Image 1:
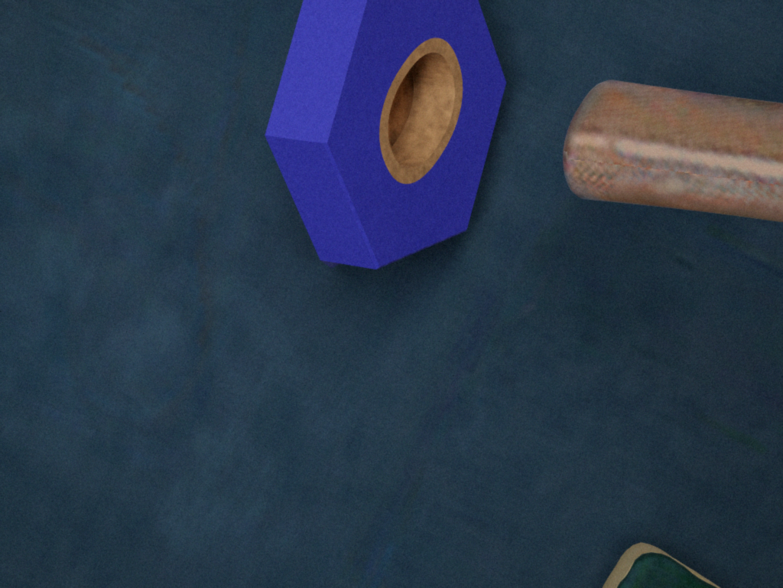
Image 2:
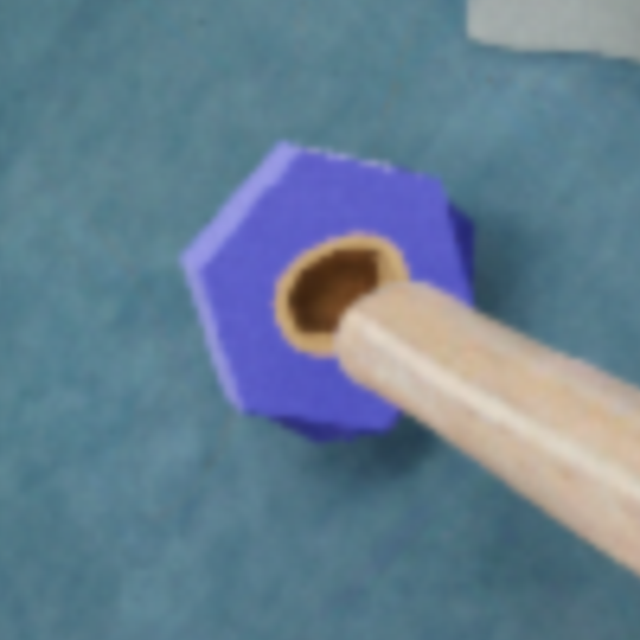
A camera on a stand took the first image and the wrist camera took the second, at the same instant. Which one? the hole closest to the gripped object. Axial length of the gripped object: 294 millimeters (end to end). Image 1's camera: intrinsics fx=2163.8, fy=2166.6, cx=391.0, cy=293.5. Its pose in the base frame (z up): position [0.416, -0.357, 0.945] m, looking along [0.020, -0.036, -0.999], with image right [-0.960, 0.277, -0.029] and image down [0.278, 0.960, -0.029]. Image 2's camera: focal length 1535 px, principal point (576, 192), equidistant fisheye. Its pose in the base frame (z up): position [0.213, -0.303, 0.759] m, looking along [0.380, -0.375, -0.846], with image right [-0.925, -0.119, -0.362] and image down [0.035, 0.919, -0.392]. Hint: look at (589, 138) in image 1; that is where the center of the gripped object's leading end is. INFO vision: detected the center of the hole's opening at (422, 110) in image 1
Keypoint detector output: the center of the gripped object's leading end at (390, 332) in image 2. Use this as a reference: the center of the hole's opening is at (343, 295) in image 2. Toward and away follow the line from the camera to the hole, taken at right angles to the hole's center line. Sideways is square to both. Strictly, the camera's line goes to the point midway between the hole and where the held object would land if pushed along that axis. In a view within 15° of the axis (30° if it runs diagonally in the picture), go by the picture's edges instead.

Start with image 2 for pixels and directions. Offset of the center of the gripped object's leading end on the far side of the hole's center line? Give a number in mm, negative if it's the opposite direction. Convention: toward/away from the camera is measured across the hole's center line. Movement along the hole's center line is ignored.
-6.0

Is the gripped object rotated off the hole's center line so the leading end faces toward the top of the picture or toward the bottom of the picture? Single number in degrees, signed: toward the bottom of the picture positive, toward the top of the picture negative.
-1
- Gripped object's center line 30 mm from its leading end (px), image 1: (718, 155)
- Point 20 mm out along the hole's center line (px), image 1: (497, 119)
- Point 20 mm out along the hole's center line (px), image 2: (372, 311)
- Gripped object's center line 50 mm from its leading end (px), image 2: (489, 390)
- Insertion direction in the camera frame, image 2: [-0.48, -0.13, 0.87]
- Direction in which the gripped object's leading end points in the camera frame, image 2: [-0.47, -0.14, 0.87]
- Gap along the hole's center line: 46.8 mm
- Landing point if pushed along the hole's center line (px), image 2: (319, 291)
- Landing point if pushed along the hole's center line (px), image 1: (406, 116)

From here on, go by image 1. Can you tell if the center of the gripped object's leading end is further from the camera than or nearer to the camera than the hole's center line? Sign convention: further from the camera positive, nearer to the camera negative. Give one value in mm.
-6.1

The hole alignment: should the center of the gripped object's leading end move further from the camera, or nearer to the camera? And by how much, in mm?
Further, 6.1 mm
